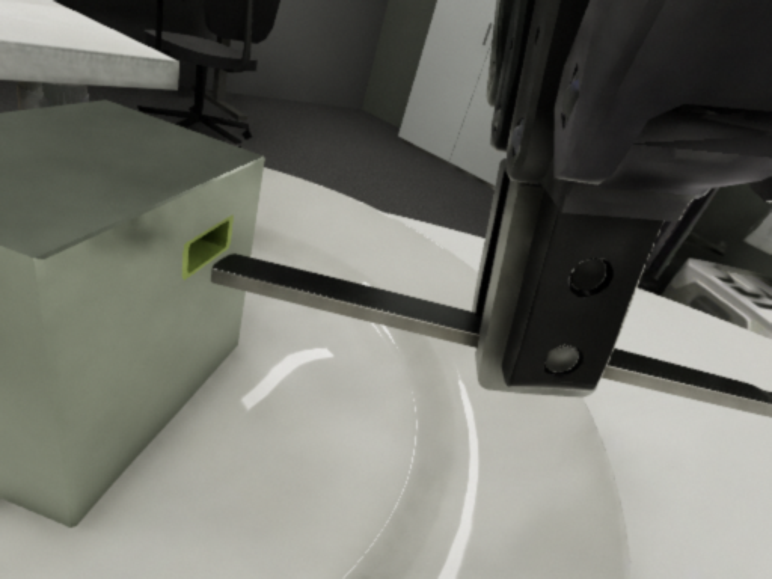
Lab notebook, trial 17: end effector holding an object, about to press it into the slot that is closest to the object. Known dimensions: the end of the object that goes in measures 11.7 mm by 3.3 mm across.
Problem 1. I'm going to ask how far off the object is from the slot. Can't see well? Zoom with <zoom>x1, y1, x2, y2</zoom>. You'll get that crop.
<zoom>0, 110, 440, 550</zoom>
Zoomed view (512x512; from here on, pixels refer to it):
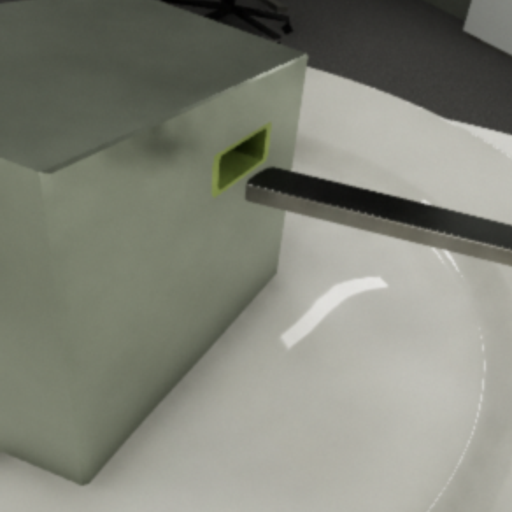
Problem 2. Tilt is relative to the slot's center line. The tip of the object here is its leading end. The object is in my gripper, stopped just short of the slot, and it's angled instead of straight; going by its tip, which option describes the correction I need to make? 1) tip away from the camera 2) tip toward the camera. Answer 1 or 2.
1
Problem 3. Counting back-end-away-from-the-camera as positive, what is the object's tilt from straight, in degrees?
3 degrees
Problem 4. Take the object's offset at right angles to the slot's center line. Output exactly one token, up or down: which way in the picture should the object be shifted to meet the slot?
up
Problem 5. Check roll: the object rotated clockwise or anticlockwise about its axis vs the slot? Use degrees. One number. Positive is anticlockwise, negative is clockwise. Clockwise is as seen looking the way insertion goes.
-10
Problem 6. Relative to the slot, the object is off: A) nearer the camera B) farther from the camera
A
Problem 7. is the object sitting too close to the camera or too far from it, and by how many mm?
too close to the camera, 9.3 mm
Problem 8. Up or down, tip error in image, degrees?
Down 6°
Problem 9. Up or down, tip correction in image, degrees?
Up 6°
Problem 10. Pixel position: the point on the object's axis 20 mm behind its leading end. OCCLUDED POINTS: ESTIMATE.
x=369, y=210
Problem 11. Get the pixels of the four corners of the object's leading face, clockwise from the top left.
x=242, y=183, x=269, y=165, x=267, y=180, x=240, y=200
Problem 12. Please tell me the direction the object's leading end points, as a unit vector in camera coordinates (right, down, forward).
[-0.97, -0.24, -0.01]
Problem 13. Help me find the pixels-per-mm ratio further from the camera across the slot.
2.4
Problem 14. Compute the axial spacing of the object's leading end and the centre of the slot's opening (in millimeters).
7.9
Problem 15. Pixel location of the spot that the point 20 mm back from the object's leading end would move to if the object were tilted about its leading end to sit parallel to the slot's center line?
x=364, y=222
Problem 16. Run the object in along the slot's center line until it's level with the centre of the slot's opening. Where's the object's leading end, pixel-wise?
x=213, y=166
